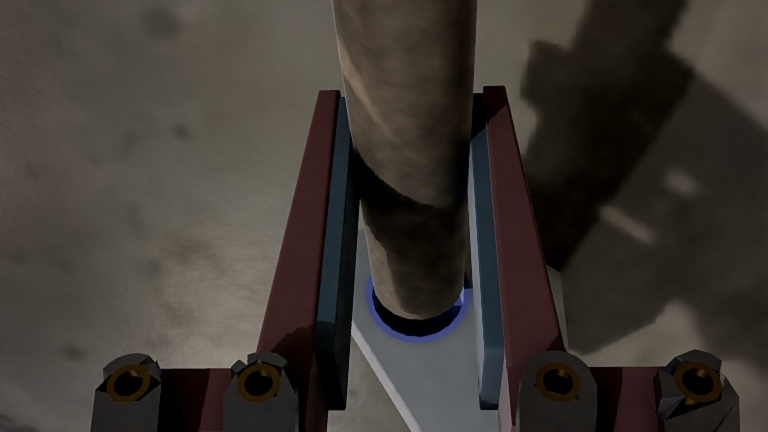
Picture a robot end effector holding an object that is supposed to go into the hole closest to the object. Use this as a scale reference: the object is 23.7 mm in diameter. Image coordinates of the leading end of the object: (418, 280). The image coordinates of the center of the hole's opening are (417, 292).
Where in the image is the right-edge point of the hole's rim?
(464, 287)

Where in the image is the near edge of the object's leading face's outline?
(422, 321)

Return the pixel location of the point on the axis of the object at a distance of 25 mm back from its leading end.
(416, 232)

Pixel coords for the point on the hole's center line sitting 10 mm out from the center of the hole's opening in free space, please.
(416, 279)

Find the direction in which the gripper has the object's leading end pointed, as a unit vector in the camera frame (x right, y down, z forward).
[0.06, 0.52, 0.85]

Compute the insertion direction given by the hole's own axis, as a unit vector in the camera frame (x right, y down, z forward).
[0.08, 0.43, 0.90]

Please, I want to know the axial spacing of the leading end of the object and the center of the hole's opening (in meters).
0.013 m

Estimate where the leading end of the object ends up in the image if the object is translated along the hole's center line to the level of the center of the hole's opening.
(420, 298)

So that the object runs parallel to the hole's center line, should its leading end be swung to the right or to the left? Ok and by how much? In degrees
Right, 1.3°

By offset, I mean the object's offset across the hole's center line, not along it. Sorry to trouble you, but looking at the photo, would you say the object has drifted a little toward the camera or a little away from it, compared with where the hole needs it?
toward

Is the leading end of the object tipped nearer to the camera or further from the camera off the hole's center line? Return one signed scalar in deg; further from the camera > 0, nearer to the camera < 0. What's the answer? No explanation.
-5.7

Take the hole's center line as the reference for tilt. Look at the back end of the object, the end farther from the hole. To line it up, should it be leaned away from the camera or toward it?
Toward it
